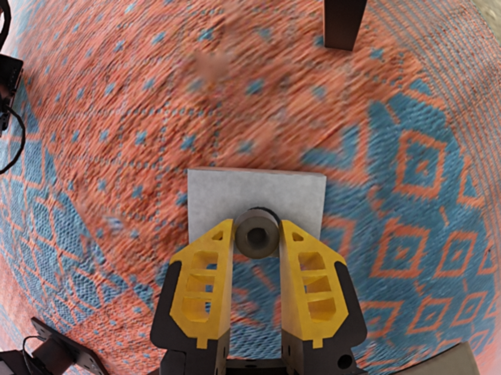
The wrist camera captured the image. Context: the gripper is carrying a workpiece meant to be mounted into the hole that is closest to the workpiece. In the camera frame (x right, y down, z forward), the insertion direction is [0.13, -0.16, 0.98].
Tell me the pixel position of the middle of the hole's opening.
(259, 227)
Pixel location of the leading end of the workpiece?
(255, 231)
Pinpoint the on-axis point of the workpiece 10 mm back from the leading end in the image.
(257, 236)
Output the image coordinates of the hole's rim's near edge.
(265, 207)
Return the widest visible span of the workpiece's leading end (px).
46 px
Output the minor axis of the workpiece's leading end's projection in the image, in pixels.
43 px
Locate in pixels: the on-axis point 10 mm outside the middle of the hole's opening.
(258, 233)
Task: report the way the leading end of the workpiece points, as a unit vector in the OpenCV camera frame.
[-0.06, -0.11, 0.99]
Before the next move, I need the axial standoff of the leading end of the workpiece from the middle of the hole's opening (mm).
11 mm
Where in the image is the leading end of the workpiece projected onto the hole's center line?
(257, 234)
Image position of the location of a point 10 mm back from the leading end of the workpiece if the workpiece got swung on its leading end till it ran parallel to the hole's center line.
(253, 237)
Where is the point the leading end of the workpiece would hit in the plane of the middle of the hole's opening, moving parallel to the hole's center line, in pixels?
(257, 224)
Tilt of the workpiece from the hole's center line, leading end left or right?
Left
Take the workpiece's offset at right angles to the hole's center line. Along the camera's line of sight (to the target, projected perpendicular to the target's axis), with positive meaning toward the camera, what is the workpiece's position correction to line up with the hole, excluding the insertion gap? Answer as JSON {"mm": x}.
{"mm": -1}
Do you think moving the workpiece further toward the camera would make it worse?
Yes
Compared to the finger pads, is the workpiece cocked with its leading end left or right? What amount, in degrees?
Left, 3°
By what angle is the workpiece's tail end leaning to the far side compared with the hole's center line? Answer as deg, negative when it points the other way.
-6
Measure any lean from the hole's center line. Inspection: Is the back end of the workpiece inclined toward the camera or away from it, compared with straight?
The back end is inclined 6° toward the camera.
